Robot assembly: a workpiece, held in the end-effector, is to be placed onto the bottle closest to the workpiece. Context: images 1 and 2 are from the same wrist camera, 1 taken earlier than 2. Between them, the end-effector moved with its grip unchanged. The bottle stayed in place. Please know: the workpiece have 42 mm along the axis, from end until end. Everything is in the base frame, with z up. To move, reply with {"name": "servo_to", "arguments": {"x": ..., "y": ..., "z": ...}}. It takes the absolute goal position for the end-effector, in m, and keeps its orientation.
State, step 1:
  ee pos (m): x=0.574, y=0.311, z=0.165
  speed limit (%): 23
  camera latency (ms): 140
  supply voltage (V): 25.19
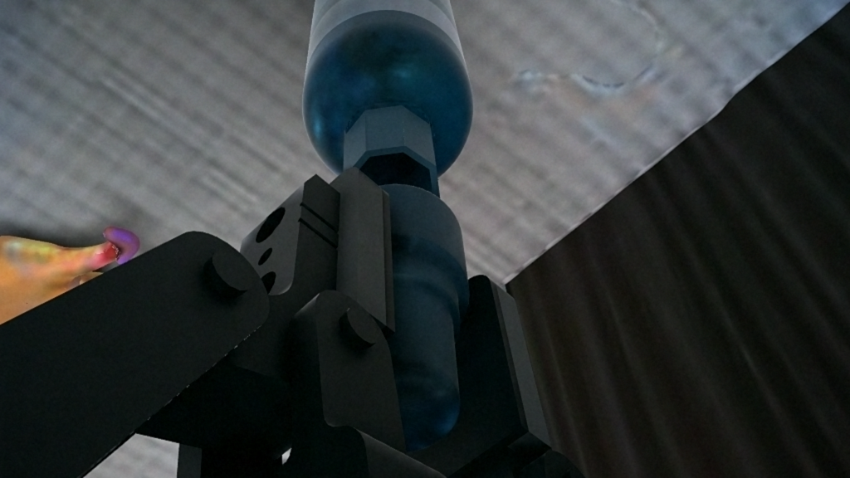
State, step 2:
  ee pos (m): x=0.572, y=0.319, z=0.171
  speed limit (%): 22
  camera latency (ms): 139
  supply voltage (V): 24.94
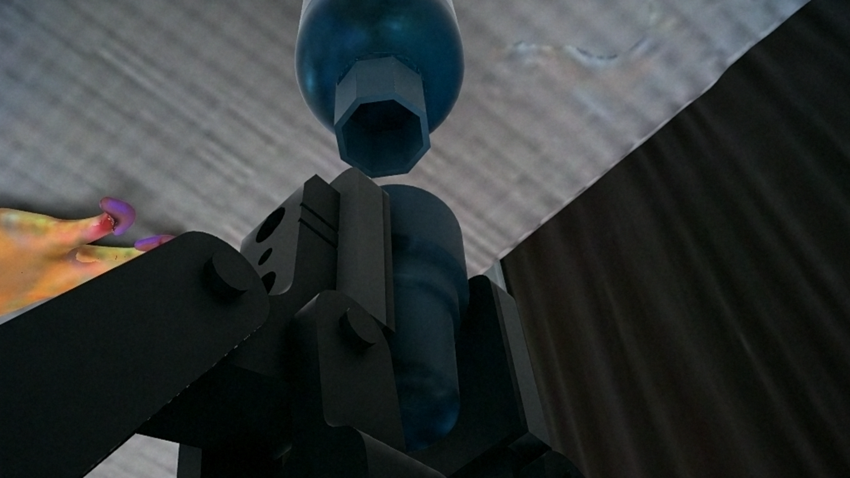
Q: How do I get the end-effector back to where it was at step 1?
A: {"name": "servo_to", "arguments": {"x": 0.574, "y": 0.311, "z": 0.165}}
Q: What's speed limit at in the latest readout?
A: 22%
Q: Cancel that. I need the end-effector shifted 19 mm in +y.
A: {"name": "servo_to", "arguments": {"x": 0.572, "y": 0.338, "z": 0.171}}
